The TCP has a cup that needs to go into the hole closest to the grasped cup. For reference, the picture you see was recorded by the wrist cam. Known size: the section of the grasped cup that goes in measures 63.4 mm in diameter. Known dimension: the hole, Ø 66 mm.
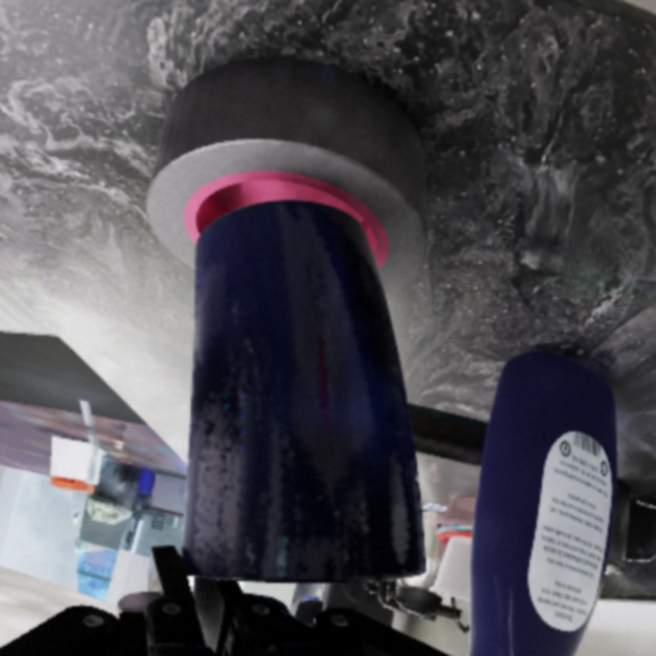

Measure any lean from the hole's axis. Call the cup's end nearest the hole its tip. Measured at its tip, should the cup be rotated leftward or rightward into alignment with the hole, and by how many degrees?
Rightward, 14°
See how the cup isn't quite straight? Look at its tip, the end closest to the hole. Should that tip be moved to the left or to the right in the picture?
Right
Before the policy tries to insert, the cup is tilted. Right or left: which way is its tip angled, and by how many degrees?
Left, 14 degrees
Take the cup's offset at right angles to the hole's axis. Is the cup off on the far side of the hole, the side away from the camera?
No
